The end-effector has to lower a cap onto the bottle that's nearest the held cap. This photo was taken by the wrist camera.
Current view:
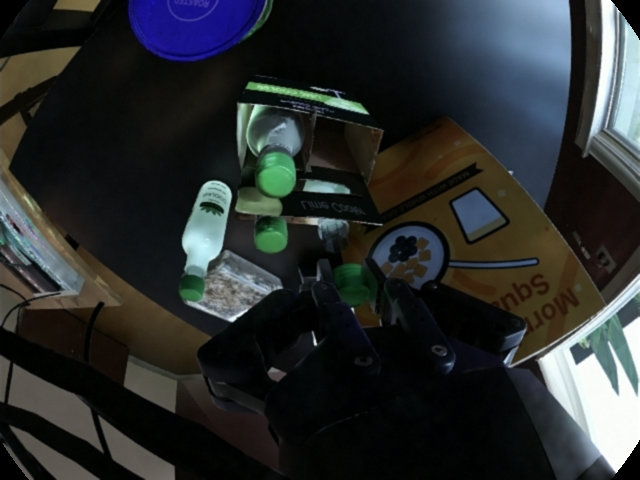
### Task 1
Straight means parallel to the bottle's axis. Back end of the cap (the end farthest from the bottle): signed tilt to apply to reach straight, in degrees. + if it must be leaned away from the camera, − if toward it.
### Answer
5°
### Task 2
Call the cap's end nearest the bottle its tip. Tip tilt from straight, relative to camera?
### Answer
5° away from the camera.
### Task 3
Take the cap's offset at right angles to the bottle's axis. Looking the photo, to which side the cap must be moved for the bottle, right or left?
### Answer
Left
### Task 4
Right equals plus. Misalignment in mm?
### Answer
2.7 mm
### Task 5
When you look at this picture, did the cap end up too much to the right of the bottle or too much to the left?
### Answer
right
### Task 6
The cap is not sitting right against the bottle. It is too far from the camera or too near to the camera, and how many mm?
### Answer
Too near to the camera, by 10.9 mm.
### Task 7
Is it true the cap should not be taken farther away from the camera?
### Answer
No
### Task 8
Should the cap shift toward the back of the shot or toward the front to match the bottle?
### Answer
Toward the back
